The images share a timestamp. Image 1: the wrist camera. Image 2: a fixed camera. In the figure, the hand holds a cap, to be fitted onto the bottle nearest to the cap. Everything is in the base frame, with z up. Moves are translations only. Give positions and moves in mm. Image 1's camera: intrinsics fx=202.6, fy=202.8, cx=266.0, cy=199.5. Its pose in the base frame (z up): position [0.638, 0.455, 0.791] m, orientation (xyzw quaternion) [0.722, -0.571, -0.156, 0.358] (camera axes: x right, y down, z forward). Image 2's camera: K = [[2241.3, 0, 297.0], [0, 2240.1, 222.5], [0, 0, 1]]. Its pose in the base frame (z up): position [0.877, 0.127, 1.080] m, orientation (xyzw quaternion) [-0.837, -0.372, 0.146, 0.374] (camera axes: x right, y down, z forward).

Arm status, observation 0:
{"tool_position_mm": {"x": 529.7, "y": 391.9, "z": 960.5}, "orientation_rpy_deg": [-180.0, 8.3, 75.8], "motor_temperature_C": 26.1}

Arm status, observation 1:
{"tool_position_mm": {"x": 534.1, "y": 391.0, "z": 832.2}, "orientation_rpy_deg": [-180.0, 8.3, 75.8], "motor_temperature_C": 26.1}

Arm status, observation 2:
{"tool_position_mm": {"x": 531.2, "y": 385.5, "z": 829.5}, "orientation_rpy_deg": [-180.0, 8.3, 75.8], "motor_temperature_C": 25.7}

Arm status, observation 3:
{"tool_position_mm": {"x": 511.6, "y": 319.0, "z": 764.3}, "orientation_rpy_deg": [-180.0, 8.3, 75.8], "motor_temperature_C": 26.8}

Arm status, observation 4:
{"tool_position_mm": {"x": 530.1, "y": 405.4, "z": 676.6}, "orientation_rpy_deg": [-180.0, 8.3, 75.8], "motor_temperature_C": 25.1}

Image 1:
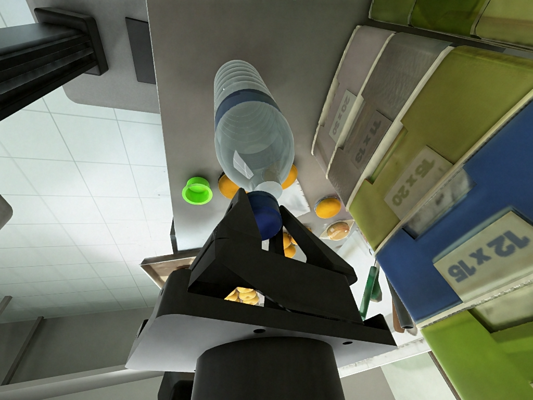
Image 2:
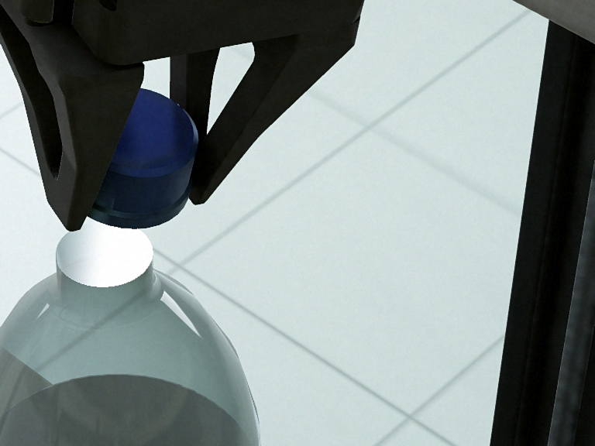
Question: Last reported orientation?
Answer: [-180.0, 8.3, 75.8]
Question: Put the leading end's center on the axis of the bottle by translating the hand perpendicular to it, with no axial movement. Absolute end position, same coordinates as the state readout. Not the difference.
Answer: {"x": 534.6, "y": 394.2, "z": 676.6}
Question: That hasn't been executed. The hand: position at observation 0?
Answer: {"x": 529.7, "y": 391.9, "z": 960.5}
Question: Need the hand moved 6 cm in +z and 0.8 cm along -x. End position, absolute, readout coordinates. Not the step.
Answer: {"x": 522.1, "y": 405.4, "z": 736.6}
